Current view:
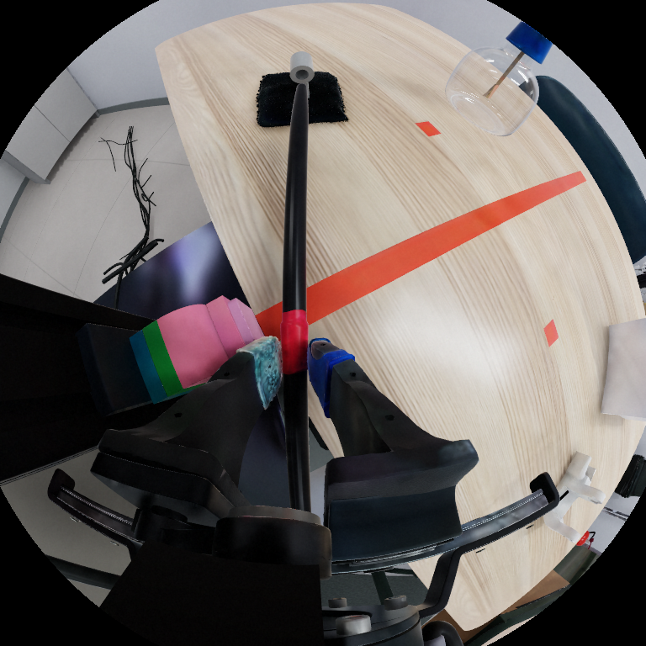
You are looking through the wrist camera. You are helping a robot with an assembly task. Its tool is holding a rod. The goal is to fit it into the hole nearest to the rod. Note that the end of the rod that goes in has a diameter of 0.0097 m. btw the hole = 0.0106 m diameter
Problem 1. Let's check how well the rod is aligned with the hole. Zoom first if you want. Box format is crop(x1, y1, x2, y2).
crop(250, 30, 350, 130)
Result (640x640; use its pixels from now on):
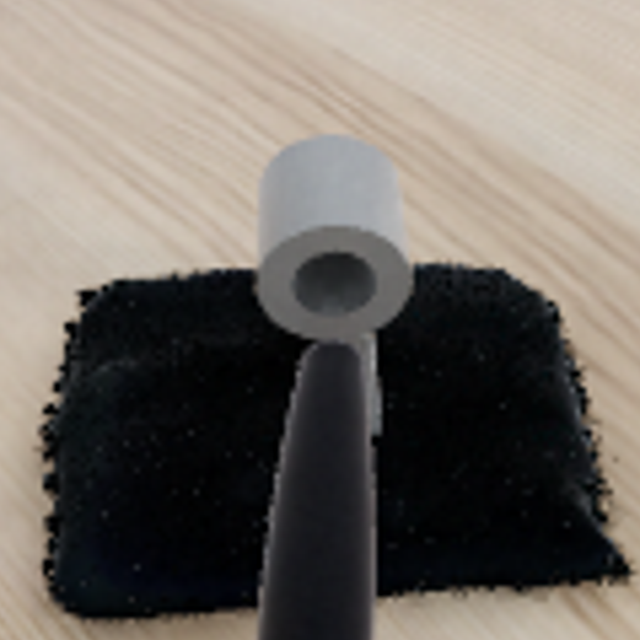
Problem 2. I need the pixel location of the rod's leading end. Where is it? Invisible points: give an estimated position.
(333, 354)
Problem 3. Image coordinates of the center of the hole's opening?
(334, 284)
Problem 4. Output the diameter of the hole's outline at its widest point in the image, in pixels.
85
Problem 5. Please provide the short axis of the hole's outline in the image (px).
63
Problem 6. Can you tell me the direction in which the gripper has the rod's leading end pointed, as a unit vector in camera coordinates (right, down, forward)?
[-0.01, -1.00, 0.04]
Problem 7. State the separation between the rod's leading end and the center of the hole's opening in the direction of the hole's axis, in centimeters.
2.1
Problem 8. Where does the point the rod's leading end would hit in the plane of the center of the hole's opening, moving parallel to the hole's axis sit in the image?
(329, 284)
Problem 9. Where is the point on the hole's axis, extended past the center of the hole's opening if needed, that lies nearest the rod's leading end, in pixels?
(338, 354)
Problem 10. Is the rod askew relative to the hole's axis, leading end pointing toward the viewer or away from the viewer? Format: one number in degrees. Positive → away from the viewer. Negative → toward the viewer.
-4
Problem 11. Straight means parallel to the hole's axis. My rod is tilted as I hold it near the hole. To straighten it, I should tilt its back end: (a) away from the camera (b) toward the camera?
b
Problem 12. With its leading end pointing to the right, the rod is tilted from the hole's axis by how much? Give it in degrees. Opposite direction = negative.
+4
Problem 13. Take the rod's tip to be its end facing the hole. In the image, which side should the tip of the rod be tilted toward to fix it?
Left
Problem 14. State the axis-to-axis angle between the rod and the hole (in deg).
5
